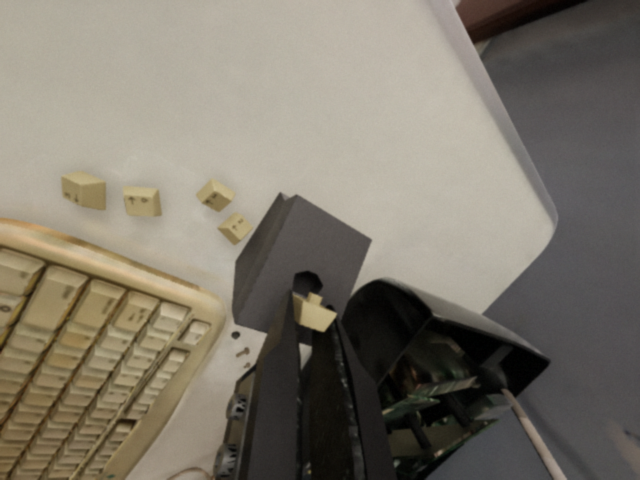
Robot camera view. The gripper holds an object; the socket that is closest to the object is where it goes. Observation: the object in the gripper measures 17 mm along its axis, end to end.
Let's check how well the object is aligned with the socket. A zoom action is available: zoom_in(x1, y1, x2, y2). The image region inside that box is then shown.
zoom_in(230, 260, 350, 380)
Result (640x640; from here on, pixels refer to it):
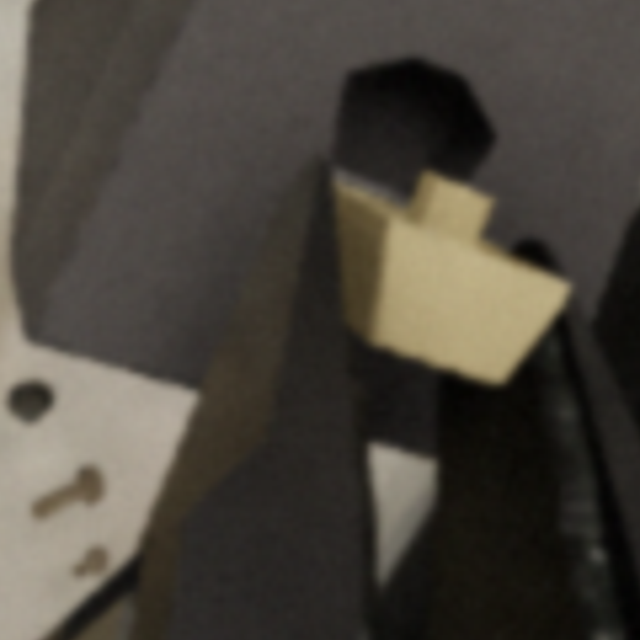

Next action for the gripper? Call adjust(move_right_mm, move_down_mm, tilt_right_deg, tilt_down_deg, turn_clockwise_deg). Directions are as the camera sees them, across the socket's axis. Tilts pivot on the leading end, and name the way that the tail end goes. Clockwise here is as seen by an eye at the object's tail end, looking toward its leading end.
adjust(7.8, -5.6, -1, 1, 0)
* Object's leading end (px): [390, 233]
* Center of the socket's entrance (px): [413, 131]
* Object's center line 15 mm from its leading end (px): [463, 282]
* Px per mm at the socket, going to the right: 9.1
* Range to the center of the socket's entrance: 12.2 cm
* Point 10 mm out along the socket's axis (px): [453, 152]
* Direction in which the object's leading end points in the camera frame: [-0.44, 0.01, 0.90]
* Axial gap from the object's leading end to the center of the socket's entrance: 13.9 mm
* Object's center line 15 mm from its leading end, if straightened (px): [460, 286]
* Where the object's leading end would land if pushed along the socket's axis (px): [340, 195]
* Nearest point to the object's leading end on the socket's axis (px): [470, 161]
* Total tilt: 1°
